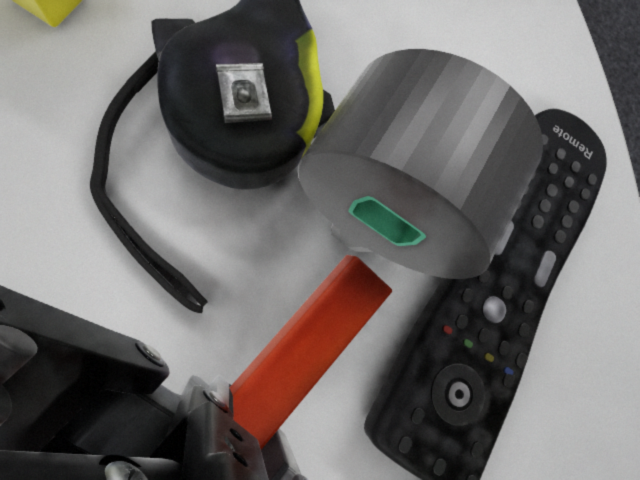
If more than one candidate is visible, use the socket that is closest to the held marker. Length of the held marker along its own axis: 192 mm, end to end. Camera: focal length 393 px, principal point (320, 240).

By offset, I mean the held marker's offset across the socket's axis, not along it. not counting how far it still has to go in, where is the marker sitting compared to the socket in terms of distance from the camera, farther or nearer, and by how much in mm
farther, 4.2 mm

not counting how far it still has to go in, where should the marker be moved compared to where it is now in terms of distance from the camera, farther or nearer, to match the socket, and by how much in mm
nearer, 4.2 mm

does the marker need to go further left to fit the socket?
yes

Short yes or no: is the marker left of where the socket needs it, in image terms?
No

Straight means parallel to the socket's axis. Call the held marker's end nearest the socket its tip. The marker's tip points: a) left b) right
b

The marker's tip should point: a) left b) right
a

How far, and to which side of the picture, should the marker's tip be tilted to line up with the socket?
9.9° to the left

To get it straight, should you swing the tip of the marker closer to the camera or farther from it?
farther

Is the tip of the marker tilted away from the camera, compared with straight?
No
